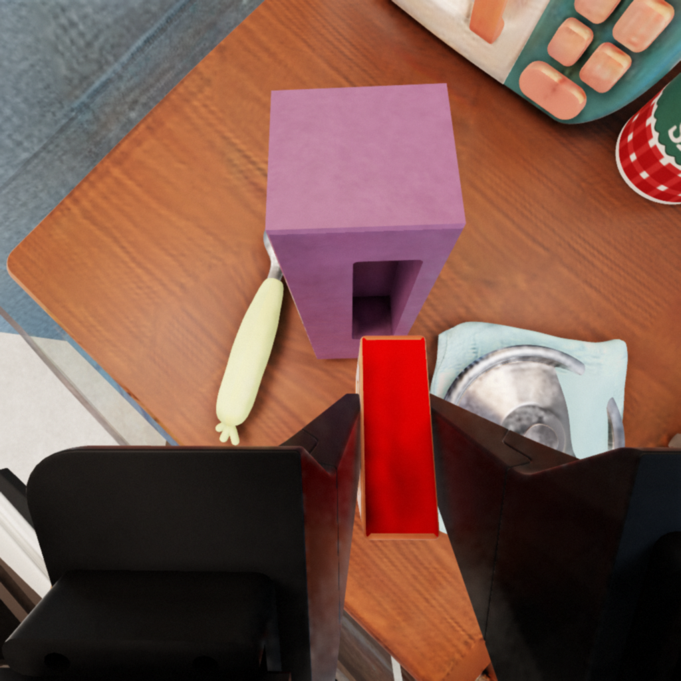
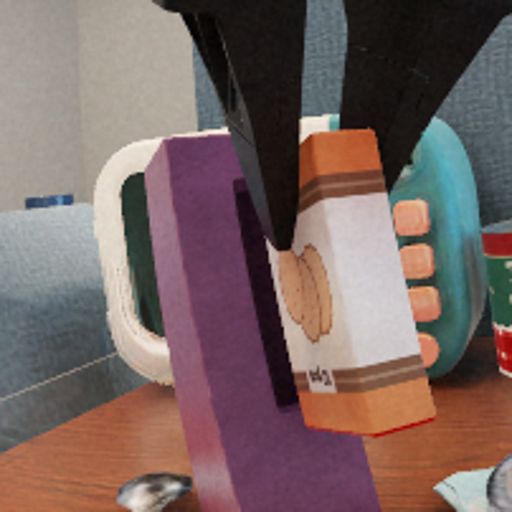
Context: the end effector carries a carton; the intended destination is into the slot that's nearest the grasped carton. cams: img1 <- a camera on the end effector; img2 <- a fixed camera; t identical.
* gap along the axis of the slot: 19 mm
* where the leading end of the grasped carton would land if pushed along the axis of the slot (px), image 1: (378, 314)
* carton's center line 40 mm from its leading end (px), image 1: (385, 483)
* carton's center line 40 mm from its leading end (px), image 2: (358, 283)
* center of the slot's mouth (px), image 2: (281, 292)
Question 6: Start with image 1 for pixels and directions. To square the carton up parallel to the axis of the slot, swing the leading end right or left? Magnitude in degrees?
left, 1°
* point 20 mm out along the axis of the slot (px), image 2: (302, 284)
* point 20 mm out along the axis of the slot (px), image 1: (381, 364)
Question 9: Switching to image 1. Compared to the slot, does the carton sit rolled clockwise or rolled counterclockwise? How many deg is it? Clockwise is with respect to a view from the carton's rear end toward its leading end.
clockwise, 1°
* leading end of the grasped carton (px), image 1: (380, 364)
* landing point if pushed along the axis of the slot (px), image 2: (285, 306)
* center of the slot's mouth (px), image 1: (378, 310)
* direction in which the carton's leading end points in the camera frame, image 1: [0.00, -0.96, 0.29]
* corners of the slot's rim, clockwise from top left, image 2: (231, 179), (287, 173), (334, 401), (279, 415)
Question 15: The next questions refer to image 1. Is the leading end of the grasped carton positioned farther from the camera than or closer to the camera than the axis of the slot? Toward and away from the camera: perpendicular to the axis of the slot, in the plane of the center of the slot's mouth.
farther
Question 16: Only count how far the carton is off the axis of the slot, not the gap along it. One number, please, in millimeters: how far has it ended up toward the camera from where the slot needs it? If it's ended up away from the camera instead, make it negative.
-5 mm
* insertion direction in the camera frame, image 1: [-0.02, -0.96, 0.28]
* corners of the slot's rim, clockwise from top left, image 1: (352, 261), (424, 259), (392, 338), (351, 339)
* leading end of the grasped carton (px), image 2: (305, 300)
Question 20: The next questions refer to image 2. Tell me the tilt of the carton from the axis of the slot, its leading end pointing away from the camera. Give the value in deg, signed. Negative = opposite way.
1
